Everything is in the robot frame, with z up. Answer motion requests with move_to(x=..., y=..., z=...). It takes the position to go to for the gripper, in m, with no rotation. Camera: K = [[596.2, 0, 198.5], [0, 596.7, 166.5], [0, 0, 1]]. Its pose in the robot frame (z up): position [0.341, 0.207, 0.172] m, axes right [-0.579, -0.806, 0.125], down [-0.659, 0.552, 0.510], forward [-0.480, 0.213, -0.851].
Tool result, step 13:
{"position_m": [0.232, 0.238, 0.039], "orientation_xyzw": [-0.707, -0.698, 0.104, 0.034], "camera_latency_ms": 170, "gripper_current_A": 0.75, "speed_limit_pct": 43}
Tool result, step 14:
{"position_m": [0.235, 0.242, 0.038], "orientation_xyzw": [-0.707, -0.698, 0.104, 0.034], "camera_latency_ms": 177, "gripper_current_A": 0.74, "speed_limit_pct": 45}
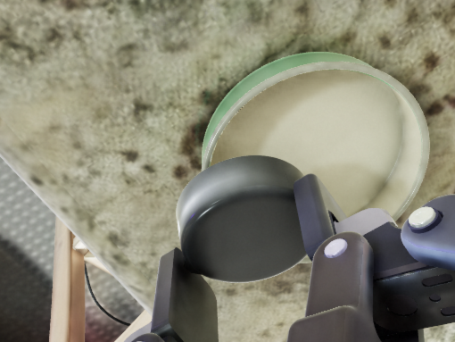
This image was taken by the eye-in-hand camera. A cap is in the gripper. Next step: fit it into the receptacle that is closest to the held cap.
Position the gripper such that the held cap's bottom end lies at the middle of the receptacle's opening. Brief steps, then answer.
Now at [0.235, 0.242, 0.038]
Move by [-0.014, -0.022, -0.012]
x: 0.235 - 0.014 = 0.221
y: 0.242 - 0.022 = 0.220
z: 0.038 - 0.012 = 0.026
=> move_to(x=0.221, y=0.220, z=0.026)
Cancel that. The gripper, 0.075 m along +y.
move_to(x=0.235, y=0.317, z=0.038)
